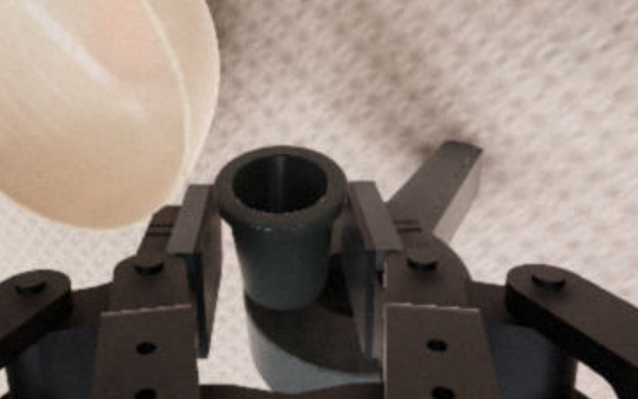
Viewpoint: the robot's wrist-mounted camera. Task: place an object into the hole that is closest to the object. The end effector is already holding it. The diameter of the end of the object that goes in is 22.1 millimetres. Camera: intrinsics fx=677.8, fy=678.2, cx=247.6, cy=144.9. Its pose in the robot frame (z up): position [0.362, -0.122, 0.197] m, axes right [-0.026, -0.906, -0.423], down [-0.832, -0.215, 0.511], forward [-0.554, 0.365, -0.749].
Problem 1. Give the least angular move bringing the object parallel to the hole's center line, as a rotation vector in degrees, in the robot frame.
[0, 2, 2]

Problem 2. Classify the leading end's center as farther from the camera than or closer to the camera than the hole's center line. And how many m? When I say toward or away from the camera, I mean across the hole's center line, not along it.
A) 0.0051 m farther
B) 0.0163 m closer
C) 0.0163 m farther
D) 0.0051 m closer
D

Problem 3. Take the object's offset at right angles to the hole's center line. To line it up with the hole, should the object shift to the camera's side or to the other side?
the other side

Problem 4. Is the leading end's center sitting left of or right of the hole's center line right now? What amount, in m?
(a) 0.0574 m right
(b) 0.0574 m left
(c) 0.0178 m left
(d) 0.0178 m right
c

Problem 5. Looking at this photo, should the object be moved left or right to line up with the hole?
It should be moved right.

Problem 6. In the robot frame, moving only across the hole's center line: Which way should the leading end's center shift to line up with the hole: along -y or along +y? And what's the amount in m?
0.0147 m -y

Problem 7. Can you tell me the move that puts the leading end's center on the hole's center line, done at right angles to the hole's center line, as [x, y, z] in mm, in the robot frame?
[1.0, -14.7, -11.2]

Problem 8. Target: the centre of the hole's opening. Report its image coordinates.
(356, 282)

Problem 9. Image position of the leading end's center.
(284, 280)

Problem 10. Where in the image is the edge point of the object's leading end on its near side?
(283, 313)

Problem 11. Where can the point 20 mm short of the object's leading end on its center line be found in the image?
(281, 218)

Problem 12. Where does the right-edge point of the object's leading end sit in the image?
(326, 280)

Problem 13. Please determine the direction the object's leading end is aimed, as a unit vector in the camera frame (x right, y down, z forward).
[0.06, 0.82, 0.56]

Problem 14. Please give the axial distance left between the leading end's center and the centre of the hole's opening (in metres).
0.0057

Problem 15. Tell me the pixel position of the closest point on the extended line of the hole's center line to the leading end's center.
(356, 265)

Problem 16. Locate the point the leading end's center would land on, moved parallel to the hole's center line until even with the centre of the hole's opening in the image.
(285, 297)
